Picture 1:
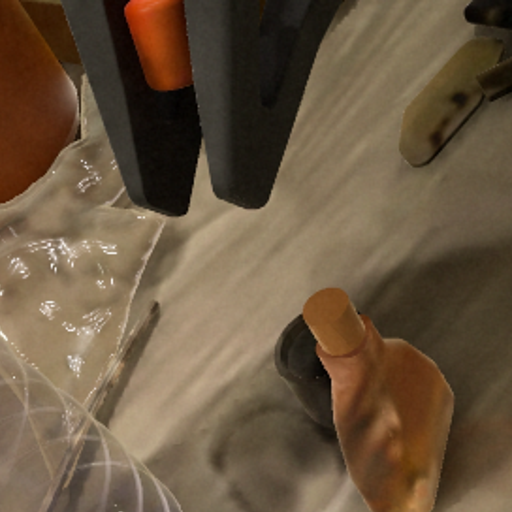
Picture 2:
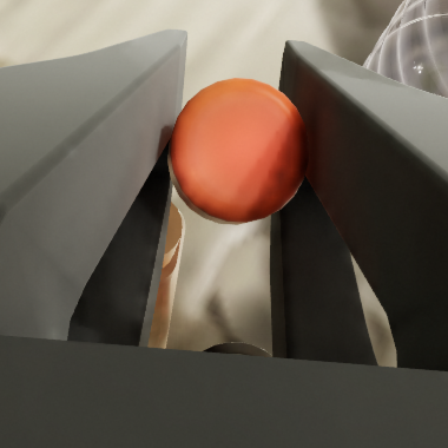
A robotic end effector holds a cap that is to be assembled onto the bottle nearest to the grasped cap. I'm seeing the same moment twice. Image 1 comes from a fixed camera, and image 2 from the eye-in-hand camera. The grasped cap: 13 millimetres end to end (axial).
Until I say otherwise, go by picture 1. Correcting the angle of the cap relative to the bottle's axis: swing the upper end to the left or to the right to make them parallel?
Left
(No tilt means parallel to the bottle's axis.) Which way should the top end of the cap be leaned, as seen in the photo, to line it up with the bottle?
Left
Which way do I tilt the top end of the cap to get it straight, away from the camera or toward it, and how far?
Toward the camera, 12 degrees
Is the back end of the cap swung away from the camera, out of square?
Yes
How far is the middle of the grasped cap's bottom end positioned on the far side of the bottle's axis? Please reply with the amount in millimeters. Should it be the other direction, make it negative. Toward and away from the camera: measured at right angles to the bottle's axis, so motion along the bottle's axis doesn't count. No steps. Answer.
8.8
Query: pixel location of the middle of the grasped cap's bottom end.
[187, 77]
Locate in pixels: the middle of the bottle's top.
[325, 306]
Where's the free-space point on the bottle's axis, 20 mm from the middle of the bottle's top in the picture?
[281, 235]
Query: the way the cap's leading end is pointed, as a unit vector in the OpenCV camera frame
[0.29, 0.81, 0.51]
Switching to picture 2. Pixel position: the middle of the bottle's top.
[151, 225]
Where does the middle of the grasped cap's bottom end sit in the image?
[231, 156]
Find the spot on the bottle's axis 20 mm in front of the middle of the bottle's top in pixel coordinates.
[164, 181]
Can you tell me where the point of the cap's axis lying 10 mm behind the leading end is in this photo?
[238, 149]
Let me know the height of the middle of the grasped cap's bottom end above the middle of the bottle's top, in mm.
50.3 mm
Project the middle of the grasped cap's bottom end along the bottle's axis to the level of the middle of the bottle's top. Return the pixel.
[177, 280]
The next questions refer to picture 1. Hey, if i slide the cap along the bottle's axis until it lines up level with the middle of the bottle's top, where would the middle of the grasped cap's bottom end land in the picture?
[309, 279]
